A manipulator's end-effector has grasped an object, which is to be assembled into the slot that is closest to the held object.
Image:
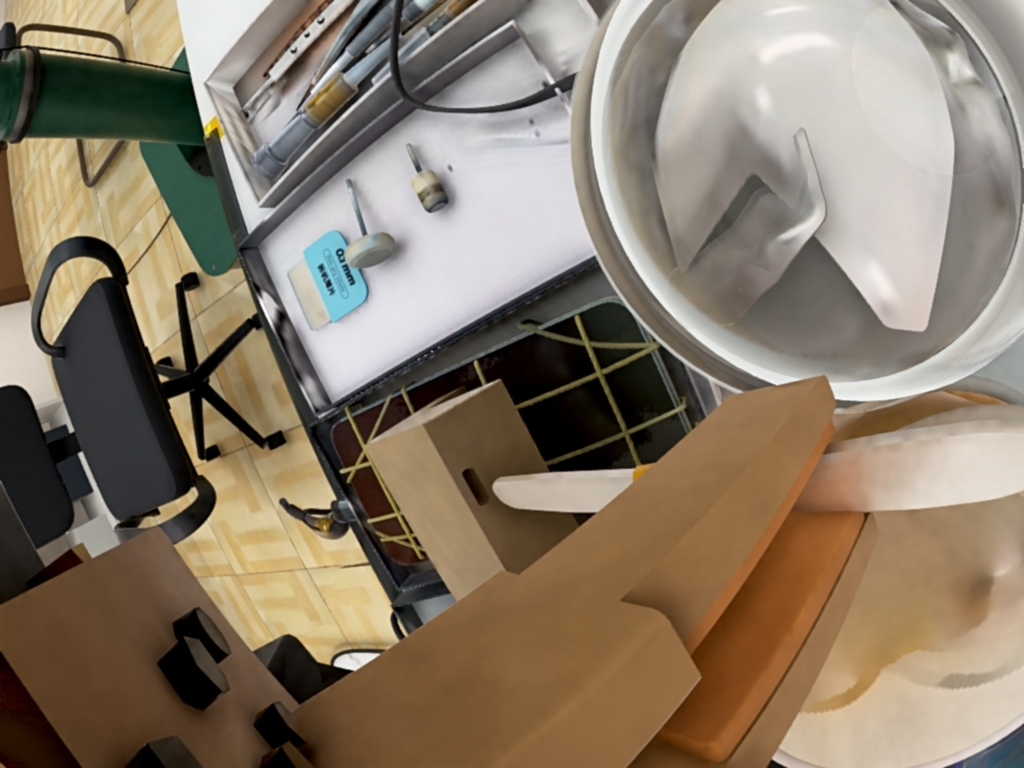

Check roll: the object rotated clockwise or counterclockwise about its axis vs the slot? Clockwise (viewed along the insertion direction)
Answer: Counterclockwise
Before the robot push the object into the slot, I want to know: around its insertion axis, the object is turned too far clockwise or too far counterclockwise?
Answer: Too far counterclockwise
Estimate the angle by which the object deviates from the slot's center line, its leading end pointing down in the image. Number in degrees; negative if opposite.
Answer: -1
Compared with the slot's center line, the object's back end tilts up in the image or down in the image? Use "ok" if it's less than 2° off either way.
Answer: ok
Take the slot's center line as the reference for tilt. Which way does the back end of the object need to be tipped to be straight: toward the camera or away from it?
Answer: The back end needs to be tipped away from the camera.
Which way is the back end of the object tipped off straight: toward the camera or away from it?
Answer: The back end is tipped toward the camera.
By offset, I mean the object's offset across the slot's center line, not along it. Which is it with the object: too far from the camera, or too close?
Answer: Too far from the camera, 3 mm.
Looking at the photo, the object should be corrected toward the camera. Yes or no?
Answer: Yes
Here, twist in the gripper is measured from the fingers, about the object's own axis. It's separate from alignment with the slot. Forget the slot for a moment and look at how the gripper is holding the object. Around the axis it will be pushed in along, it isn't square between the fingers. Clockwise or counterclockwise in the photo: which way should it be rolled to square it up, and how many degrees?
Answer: clockwise, 5 degrees
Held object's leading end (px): (499, 492)
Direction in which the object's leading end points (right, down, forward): [-0.47, 0.19, 0.86]
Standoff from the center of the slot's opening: 6 mm
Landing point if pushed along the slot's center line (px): (487, 493)
